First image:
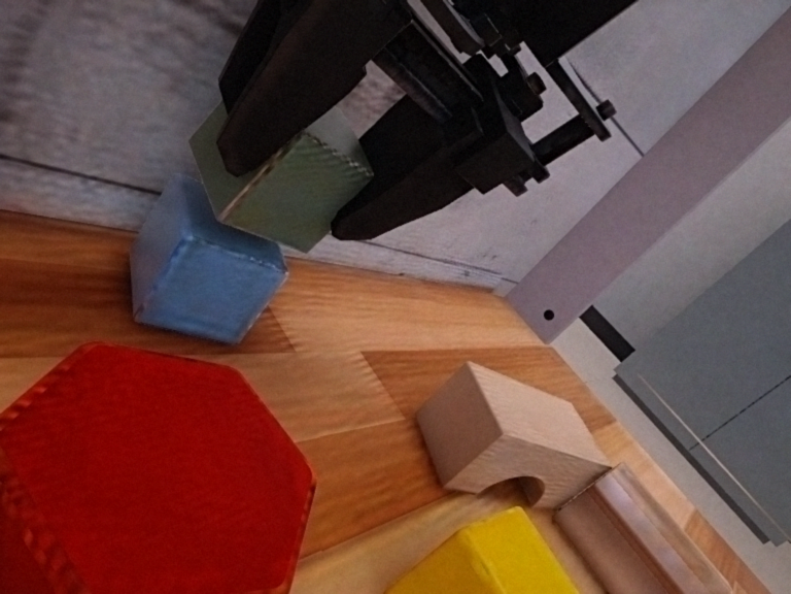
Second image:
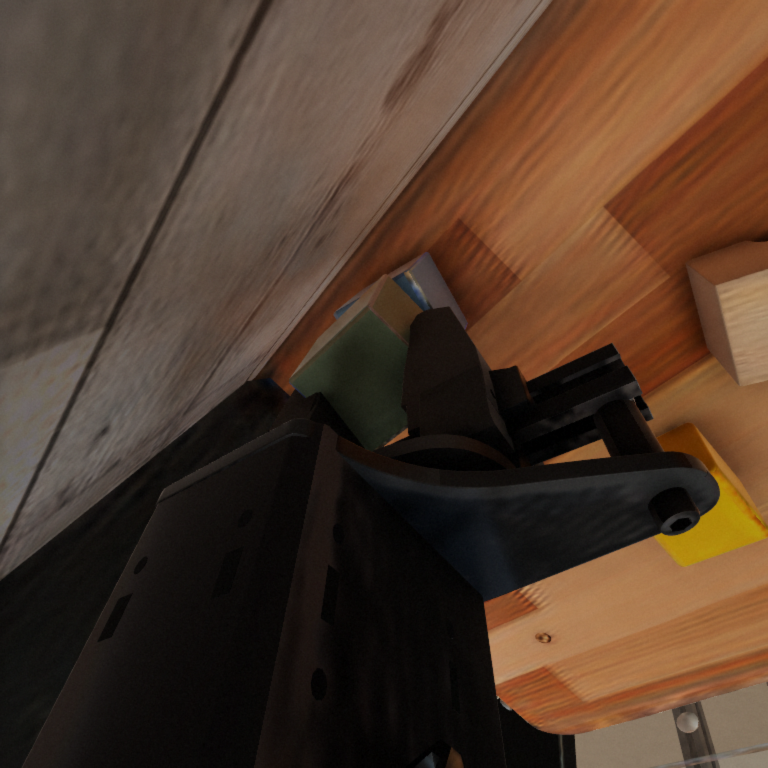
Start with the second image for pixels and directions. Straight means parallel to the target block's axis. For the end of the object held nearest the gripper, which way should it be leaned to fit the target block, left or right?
left

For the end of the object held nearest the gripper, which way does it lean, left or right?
right

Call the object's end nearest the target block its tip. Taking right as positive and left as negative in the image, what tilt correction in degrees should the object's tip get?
8°

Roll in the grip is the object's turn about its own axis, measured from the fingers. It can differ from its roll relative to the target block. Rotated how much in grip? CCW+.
+12°

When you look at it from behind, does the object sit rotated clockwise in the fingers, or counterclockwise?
counterclockwise

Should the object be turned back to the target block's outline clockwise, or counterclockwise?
clockwise
